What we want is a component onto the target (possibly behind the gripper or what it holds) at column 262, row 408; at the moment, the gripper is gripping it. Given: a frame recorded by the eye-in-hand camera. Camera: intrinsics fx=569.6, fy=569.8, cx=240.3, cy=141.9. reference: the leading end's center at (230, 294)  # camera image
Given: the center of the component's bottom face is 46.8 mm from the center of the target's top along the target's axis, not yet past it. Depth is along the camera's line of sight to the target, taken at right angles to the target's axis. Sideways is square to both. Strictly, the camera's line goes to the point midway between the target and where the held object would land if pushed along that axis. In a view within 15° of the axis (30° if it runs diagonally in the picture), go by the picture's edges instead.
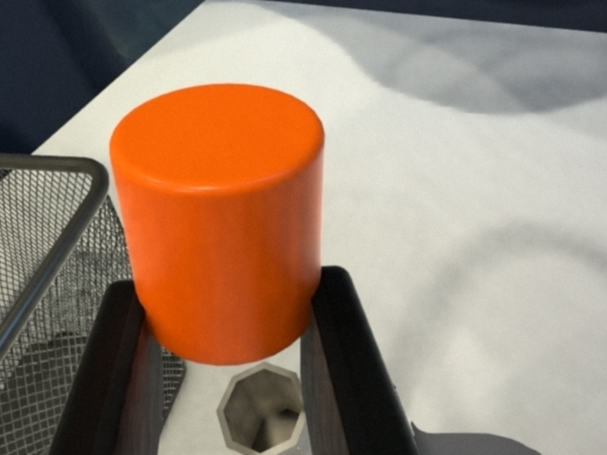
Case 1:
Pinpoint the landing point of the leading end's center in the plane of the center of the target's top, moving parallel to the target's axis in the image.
(305, 427)

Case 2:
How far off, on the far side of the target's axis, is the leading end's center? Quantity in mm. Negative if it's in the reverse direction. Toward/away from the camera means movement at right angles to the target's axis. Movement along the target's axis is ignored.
-8.0

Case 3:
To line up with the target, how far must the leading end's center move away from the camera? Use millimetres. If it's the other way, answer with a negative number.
+8.0

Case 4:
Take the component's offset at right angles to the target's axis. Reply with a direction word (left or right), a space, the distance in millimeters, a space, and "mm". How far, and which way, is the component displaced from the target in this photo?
right 5.1 mm

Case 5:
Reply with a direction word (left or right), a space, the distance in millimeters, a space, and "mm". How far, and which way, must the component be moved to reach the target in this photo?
left 5.1 mm

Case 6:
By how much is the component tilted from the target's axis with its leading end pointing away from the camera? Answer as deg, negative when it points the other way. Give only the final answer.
-3

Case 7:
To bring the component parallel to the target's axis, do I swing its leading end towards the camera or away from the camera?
Away
